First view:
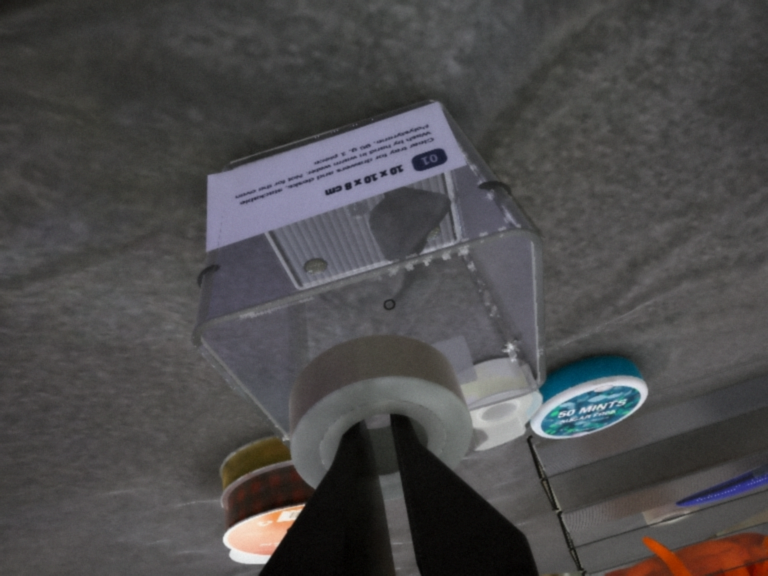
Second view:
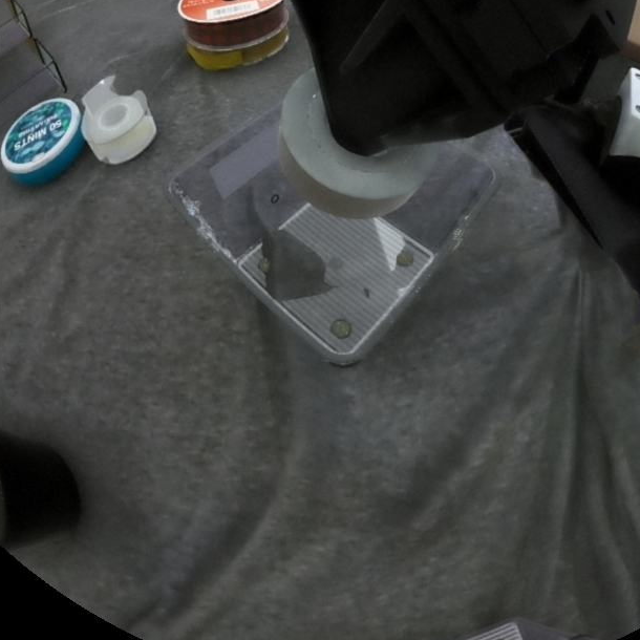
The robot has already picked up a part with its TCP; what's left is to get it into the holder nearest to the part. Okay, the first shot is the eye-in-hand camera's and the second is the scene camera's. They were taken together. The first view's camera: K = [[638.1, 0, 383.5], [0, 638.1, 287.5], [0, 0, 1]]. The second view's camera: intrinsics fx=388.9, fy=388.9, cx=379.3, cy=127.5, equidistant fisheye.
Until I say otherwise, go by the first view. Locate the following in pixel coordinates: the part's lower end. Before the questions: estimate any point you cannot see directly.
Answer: [375, 399]
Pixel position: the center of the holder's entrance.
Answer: [395, 365]
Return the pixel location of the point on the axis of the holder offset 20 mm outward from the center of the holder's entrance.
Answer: [409, 420]
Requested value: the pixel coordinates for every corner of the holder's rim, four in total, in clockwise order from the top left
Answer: [190, 332], [533, 229], [540, 388], [302, 456]
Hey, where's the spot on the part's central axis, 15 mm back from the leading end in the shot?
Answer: [381, 436]
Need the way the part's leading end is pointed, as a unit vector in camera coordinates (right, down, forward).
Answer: [-0.14, -0.58, 0.80]
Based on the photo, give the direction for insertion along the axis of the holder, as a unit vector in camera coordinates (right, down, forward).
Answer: [-0.20, -0.78, 0.60]
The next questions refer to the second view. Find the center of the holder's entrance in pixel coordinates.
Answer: [332, 179]
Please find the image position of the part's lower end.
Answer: [352, 149]
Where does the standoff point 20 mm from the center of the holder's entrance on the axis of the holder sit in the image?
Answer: [331, 142]
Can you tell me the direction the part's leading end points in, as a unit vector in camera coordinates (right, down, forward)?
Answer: [-0.28, 0.54, 0.79]
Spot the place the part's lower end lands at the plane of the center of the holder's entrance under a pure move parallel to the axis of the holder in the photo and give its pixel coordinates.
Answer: [351, 168]
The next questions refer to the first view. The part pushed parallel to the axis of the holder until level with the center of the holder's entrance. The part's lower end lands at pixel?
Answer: [368, 370]
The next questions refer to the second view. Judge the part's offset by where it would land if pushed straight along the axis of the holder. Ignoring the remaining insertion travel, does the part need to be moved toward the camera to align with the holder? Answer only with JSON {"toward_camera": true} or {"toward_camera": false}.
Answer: {"toward_camera": true}
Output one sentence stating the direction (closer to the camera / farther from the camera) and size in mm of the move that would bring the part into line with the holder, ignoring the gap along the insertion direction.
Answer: Move it 5.3 mm closer to the camera.
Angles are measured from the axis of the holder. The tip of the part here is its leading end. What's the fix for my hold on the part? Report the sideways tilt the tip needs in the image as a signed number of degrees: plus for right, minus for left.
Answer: 12°
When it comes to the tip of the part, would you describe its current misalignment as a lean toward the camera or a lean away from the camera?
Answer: Away
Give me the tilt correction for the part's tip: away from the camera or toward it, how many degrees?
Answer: Toward the camera, 12°
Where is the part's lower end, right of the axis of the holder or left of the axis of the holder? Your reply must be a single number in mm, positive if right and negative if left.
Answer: 7.1
